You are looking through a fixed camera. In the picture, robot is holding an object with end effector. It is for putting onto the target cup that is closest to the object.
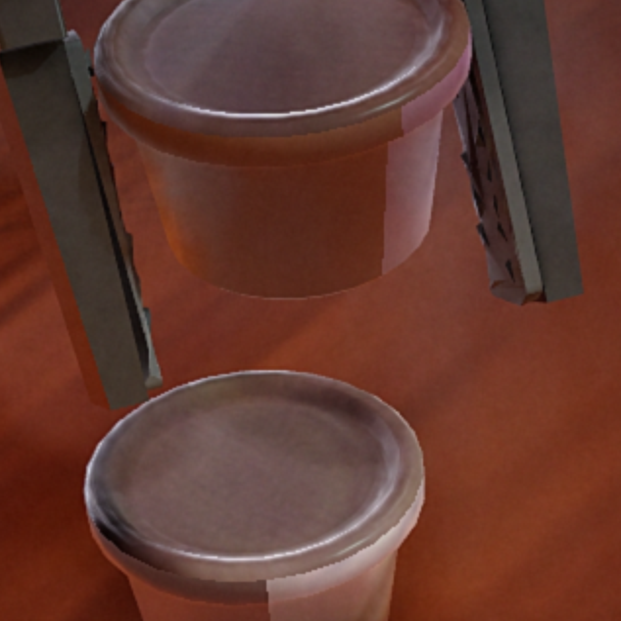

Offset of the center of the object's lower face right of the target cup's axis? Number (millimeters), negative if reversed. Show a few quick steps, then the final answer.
Lower end at (299, 228), target cup at (252, 465)
Gap along the axis ≈ 30.2 mm
Pushed straight on, it lands at (317, 439)
Its miss has a component of 66.8 px right
Scale that way ≈ 8.26 px/mm
Offset = 66.8 / 8.26 = 8.1 mm
Answer: 8.1

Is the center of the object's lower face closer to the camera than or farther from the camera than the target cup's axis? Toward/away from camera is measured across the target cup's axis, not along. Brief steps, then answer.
Lower end at (299, 228), target cup at (252, 465)
Gap along the axis ≈ 30.2 mm
Pushed straight on, it lands at (317, 439)
Its miss has a component of 19.9 px farther from the camera
Scale that way ≈ 5.0 px/mm
Offset = 19.9 / 5.0 = 4.0 mm
Answer: farther

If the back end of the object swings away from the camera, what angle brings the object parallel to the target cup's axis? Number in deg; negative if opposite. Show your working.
Lower end at (299, 228)
20 mm back along its center line: (284, 75)
If it were straight, that would be at (286, 74)
The difference has a component of 0.9 px closer to the camera
At about 4.58 px/mm, that's 0.9 / 4.58 = 0.2 mm
Its back end leans asin(0.2 / 20) = 1° that way, so its lower end points farther from the camera
Answer: 1
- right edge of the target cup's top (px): (423, 449)
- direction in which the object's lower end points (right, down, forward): [0.08, 0.75, 0.66]
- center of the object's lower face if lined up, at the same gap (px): (230, 254)
